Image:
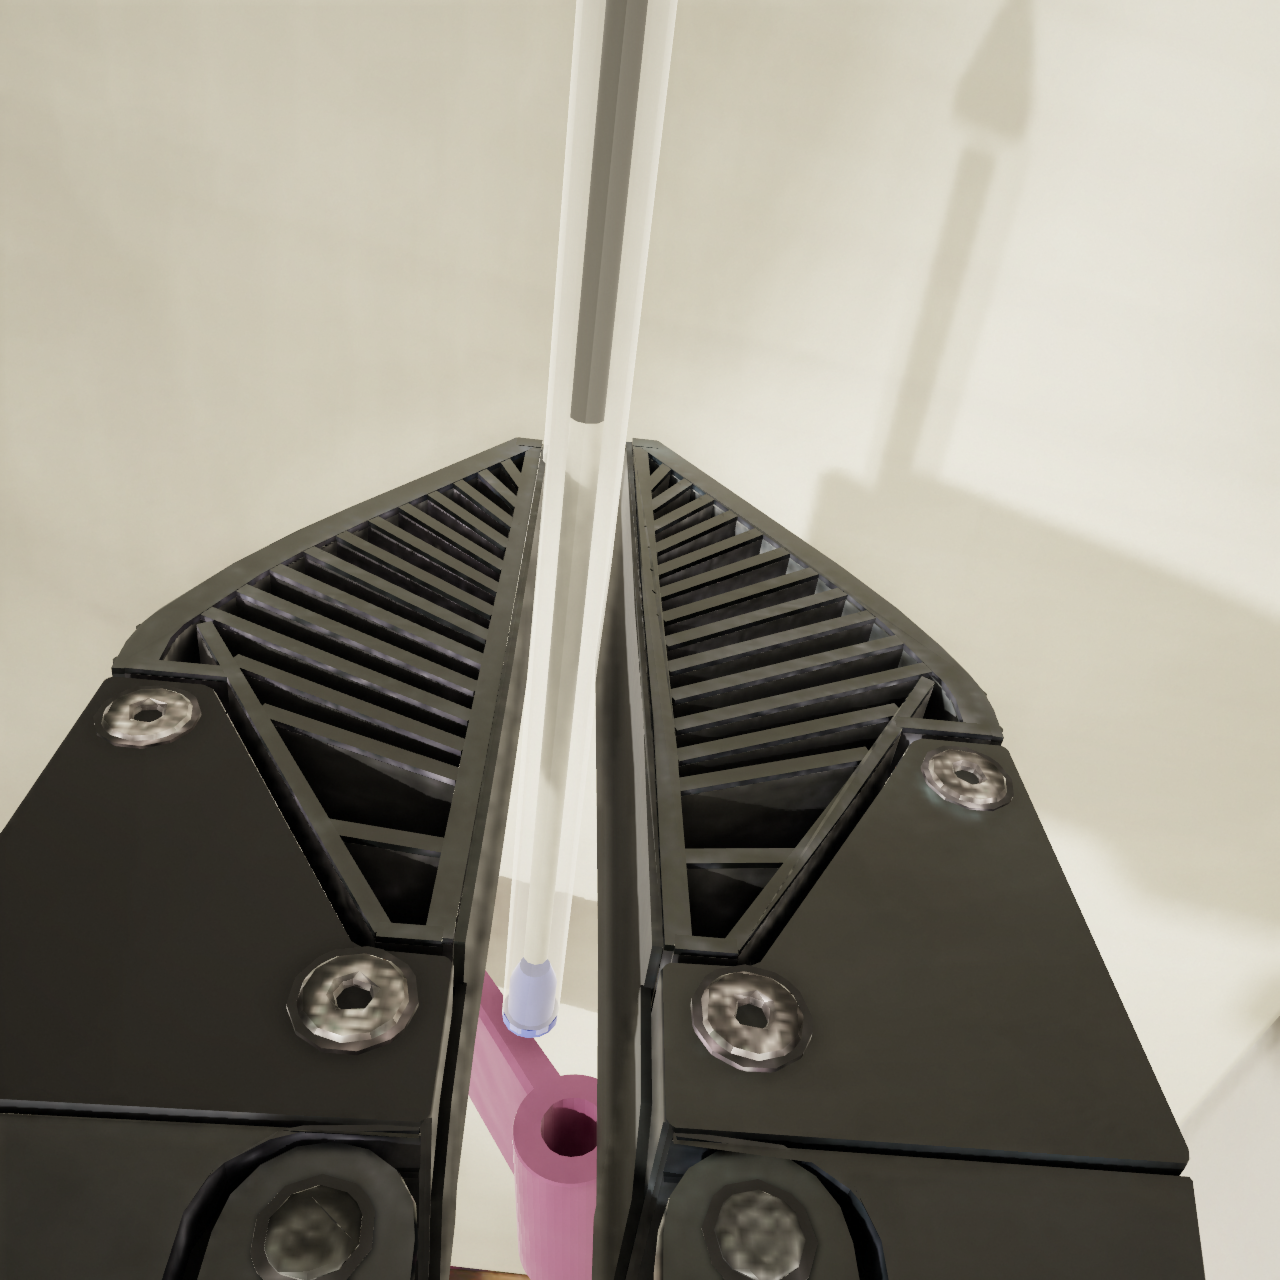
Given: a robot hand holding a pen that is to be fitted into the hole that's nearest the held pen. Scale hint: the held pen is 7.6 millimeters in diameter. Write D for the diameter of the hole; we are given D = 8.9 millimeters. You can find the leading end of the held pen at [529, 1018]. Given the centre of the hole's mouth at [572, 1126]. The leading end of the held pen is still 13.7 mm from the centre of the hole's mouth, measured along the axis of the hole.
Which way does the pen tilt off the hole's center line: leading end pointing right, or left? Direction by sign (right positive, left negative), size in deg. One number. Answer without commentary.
-5
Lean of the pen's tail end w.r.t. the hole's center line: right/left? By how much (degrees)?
5° right
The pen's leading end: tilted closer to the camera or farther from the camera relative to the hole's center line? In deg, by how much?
0°
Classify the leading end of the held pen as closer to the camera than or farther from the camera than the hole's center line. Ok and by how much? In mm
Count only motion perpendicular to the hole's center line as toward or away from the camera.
7.5 mm farther
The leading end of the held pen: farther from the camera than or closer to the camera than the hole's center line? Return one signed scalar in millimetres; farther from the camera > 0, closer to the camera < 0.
7.5
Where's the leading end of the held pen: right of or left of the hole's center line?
Left
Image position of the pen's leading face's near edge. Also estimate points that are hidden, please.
[529, 1042]
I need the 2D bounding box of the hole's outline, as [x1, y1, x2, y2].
[540, 1098, 604, 1156]
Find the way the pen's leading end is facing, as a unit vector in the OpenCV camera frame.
[-0.12, 0.83, 0.55]
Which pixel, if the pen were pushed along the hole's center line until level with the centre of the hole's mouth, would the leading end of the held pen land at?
[532, 1080]
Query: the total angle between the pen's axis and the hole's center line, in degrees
5
